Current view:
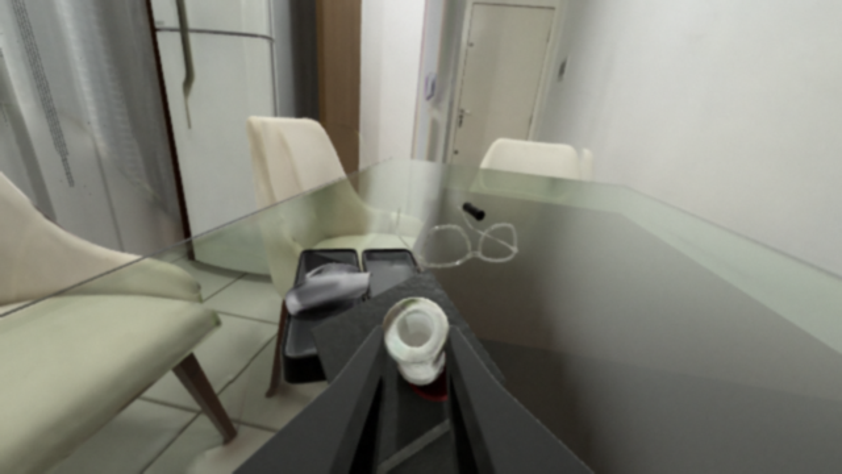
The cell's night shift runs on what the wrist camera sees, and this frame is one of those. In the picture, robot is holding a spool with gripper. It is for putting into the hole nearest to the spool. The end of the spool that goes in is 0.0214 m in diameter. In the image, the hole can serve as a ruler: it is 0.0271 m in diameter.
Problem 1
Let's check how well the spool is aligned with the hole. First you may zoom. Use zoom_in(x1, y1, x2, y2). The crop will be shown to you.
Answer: zoom_in(320, 280, 500, 460)
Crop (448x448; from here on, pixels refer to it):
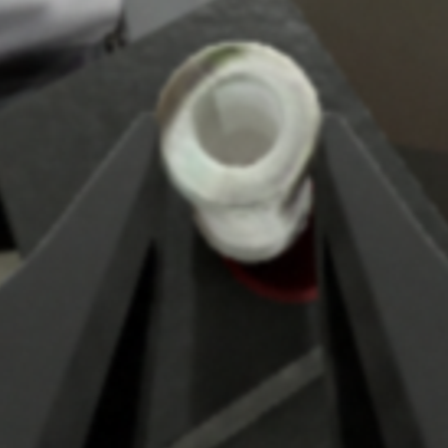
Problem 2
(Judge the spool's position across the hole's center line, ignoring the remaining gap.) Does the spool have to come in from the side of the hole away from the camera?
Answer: Yes
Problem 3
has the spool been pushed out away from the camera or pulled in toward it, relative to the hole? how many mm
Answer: pushed out away from the camera, 3 mm
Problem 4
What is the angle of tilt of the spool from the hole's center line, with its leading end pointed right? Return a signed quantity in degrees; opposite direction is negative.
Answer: -1
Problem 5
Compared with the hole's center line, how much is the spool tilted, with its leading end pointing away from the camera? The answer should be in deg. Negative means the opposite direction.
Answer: 8
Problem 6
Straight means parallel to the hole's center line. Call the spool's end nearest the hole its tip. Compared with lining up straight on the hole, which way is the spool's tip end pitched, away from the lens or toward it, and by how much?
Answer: Away from the lens, 8°
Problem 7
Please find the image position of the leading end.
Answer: (251,196)
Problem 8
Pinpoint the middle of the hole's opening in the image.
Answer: (292,208)
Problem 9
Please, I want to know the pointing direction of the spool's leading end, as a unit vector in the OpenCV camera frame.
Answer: [0.05, 0.52, 0.86]
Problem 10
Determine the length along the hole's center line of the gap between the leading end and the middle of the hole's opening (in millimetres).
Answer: 3 mm
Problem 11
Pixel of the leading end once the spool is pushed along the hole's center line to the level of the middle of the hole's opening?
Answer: (252,201)
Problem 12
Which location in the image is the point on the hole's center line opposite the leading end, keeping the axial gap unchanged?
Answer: (292,202)
